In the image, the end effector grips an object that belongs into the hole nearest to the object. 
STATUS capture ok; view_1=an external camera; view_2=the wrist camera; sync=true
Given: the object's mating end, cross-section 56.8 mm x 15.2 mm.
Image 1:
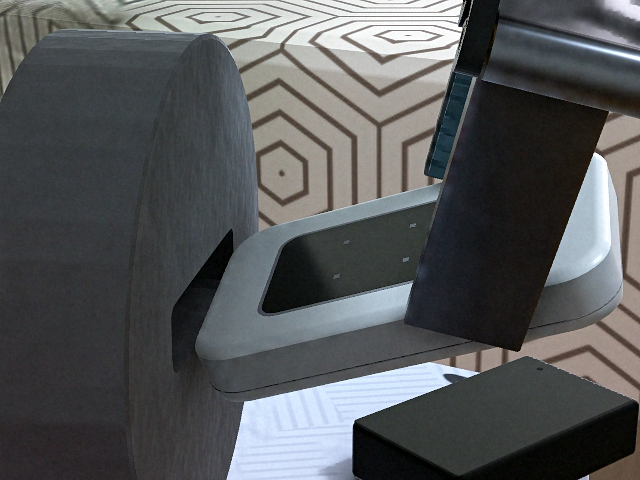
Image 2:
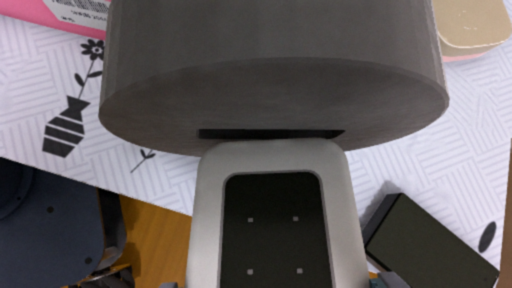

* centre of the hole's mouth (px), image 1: [205, 296]
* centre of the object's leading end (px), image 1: [222, 317]
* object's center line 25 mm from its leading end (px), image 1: [321, 293]
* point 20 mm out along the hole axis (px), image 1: [290, 301]
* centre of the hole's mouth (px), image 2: [269, 134]
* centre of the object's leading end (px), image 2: [271, 146]
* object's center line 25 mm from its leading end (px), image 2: [273, 204]
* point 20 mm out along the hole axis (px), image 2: [271, 185]
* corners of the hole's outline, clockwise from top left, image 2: [193, 128], [348, 129], [332, 139], [197, 139]
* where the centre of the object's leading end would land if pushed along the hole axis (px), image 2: [270, 138]
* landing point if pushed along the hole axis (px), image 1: [207, 316]

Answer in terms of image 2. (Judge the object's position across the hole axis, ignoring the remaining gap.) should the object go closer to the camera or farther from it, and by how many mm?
closer to the camera, 6 mm

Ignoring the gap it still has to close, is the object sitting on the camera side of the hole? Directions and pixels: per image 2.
No

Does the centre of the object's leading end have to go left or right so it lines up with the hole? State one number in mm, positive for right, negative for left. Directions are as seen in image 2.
0

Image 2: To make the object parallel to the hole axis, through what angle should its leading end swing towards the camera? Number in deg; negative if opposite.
19

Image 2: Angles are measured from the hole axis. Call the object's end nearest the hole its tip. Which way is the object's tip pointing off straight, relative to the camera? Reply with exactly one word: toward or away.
away

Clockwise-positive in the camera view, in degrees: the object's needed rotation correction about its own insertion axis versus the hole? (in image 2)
11°

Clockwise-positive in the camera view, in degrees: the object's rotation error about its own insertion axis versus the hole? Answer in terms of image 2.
-11°

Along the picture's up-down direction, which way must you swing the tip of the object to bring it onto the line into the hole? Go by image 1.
Upward

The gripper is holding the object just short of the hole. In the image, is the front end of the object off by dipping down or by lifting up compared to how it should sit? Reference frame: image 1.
down
